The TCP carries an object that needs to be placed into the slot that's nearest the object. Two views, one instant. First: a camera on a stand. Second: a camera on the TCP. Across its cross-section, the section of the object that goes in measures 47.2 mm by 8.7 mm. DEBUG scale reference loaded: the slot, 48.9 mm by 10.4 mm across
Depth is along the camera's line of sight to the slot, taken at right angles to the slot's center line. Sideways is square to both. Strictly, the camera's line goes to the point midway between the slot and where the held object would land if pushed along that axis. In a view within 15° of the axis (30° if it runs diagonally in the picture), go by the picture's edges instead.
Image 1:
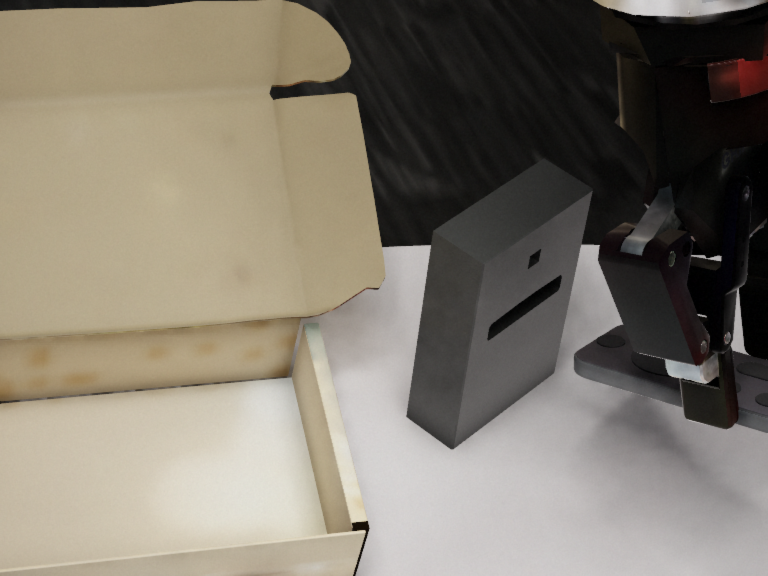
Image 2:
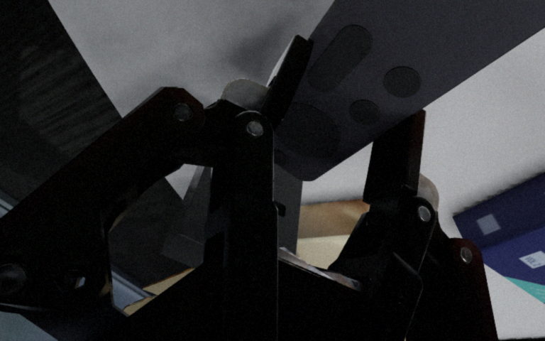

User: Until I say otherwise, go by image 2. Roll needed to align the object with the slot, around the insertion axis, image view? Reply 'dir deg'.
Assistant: ccw 11.2
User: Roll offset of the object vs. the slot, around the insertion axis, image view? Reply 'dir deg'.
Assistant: cw 11.2
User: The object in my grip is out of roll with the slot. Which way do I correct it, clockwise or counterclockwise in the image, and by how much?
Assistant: Counterclockwise, by 11.2°.
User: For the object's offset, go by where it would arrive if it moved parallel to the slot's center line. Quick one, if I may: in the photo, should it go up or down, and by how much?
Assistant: Down, 7.0 mm
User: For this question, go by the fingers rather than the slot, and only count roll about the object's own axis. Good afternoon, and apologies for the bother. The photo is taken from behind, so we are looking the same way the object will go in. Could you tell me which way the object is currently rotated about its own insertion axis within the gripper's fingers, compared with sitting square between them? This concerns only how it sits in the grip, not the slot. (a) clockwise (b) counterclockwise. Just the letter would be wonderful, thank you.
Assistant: a
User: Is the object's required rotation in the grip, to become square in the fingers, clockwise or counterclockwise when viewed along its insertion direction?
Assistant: Counterclockwise
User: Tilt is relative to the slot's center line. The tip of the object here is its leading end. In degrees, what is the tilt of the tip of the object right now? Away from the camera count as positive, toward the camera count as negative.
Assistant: +17.1°
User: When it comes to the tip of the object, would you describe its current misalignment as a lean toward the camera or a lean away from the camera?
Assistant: Away
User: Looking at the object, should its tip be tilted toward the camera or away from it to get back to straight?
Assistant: toward
